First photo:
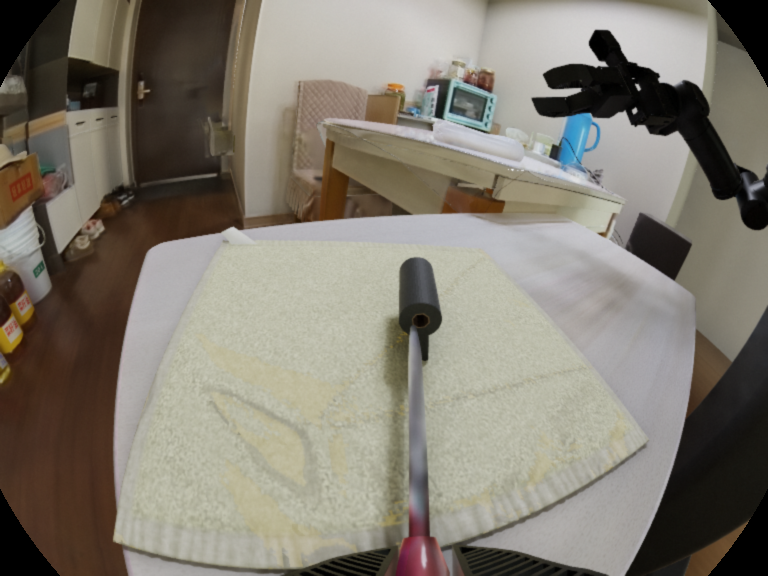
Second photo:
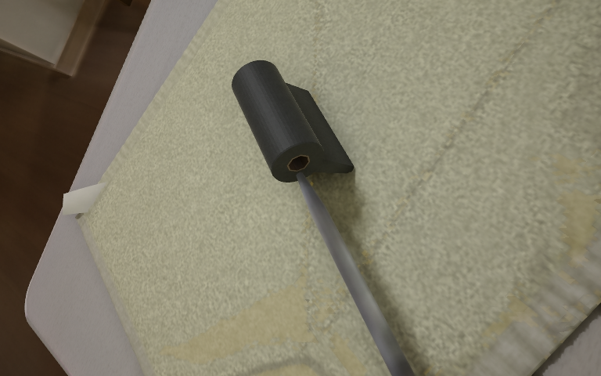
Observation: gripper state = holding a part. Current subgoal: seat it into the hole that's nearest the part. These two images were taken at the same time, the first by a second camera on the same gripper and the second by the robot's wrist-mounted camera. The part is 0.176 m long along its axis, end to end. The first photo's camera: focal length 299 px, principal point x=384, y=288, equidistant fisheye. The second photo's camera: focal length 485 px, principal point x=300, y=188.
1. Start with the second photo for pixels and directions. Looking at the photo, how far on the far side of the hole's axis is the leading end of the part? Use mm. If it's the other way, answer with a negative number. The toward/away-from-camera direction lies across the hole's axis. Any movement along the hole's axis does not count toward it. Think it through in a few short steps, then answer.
The second photo: leading end at x=299, y=174, hole at x=298, y=163
The first photo: leading end at x=413, y=326, hole at x=420, y=320
Let g be the gap along the axis, d the offset away from the second photo's camera, and s the offset to the right in the second photo
s ≈ -1.6 mm
In the second photo it looks 3.6 mm out along the axis: 0.81 g + 0.59 d = 3.6
In the first photo it looks -3.7 mm across the axis (right is positive): -0.63 d + 0.78 s = -3.7
Solving: g = 1.6 mm, d = 3.9 mm
=> 3.9
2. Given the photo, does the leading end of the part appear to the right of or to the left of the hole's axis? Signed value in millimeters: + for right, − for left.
-1.6
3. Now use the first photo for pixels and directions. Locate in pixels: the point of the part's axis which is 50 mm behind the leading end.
x=415, y=412
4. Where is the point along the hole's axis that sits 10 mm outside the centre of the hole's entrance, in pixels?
x=421, y=334
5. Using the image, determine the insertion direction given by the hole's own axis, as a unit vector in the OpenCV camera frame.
[0.05, -0.52, 0.85]
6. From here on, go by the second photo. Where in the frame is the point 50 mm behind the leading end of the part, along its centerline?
x=357, y=288
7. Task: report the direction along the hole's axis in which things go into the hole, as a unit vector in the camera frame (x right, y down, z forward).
[-0.38, -0.74, 0.55]
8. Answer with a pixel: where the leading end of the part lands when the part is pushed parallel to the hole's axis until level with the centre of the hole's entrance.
x=297, y=170
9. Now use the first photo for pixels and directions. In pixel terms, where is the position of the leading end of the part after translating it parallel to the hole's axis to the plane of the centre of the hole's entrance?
x=413, y=324
